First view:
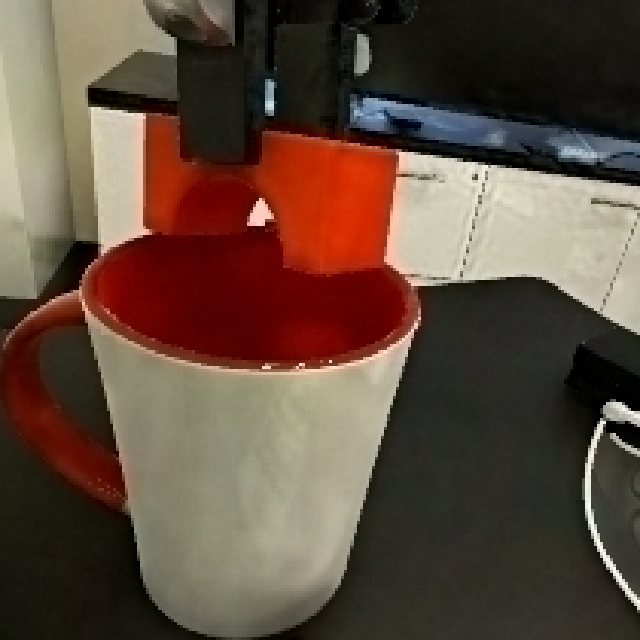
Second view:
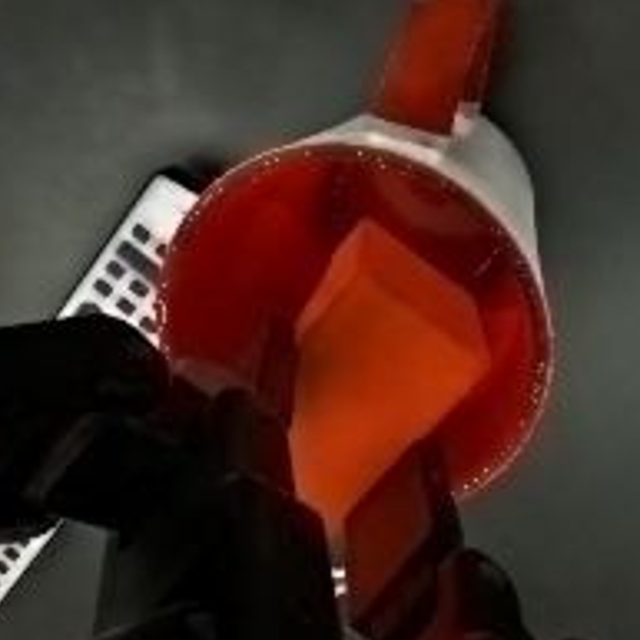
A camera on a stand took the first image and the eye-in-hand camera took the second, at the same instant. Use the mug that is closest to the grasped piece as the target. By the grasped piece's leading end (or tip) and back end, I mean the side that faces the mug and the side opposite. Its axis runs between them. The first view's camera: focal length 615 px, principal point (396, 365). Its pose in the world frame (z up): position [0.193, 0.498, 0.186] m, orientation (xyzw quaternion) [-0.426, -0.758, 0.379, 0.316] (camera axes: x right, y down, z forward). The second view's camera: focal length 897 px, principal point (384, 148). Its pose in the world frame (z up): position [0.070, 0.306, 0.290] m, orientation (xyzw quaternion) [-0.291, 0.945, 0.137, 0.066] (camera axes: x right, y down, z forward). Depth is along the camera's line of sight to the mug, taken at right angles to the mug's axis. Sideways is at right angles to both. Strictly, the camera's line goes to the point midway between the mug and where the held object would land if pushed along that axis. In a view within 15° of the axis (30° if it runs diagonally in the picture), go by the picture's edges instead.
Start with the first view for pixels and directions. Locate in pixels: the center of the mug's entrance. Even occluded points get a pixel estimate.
(261, 280)

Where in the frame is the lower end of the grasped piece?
(262, 248)

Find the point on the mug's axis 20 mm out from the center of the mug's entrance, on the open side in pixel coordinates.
(264, 210)

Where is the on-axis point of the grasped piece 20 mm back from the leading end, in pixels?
(268, 172)

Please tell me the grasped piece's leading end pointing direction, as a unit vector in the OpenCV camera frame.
[-0.14, 0.94, 0.32]

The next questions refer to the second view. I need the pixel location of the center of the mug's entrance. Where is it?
(343, 342)

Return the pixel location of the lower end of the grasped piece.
(329, 360)

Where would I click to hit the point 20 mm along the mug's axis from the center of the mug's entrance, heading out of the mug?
(318, 384)

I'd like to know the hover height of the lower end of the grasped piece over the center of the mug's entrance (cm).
0.96

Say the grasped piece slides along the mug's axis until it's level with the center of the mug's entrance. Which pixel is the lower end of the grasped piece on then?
(340, 341)

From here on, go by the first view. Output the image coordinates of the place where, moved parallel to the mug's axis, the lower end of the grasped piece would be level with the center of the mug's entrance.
(261, 280)

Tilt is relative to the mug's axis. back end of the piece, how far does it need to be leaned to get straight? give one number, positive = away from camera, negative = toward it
-12.0°

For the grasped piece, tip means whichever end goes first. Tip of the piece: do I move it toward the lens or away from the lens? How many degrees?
Away from the lens, 12.0°
